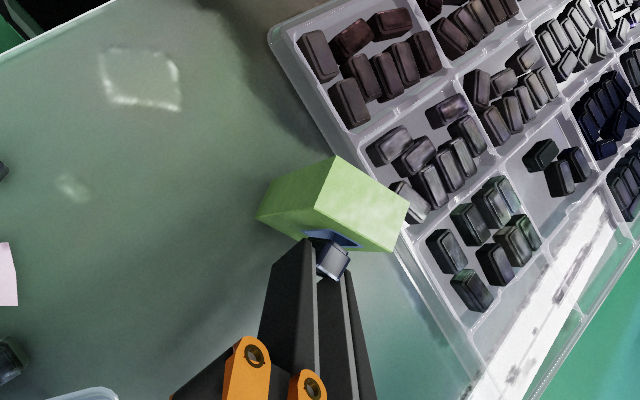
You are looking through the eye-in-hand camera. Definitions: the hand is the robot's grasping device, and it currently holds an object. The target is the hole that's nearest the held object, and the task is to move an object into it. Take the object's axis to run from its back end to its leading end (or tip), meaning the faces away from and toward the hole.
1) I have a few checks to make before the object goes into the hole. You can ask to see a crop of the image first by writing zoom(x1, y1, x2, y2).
zoom(290, 210, 390, 310)
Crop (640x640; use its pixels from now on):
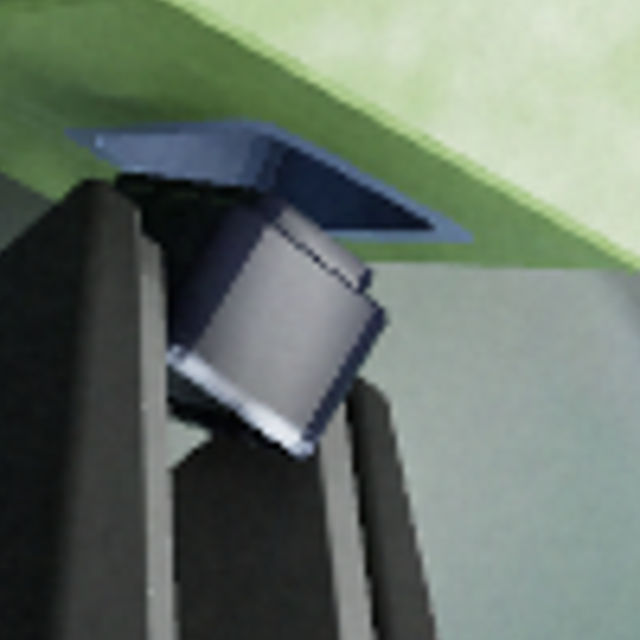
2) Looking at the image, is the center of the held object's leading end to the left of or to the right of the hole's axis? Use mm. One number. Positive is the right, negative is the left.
+0.1
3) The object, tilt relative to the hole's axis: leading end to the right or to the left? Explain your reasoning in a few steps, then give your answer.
Leading end at (242, 219)
10 mm back along its center line: (168, 342)
If it were straight, that would be at (187, 352)
The difference has a component of 21.8 px to the left
At about 14.68 px/mm, that's 21.8 / 14.68 = 1.5 mm
Its back end leans asin(1.5 / 10) = 9° that way, so its leading end points to the right
Answer: Right
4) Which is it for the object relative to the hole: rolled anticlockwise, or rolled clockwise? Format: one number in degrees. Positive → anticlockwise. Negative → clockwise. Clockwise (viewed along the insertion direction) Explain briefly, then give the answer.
Across its leading end, its midline runs from (186, 176) to (297, 261)
Matched to the hole, that would run from (185, 176) to (299, 261)
So it's rolled about 2° clockwise
Answer: -2
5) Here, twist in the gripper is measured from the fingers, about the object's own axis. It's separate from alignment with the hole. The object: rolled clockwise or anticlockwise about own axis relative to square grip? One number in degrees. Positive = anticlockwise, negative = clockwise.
+1
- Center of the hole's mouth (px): (256, 183)
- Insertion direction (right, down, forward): [0.38, -0.88, 0.29]
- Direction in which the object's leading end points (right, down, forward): [0.51, -0.81, 0.28]
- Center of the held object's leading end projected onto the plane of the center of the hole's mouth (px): (265, 166)
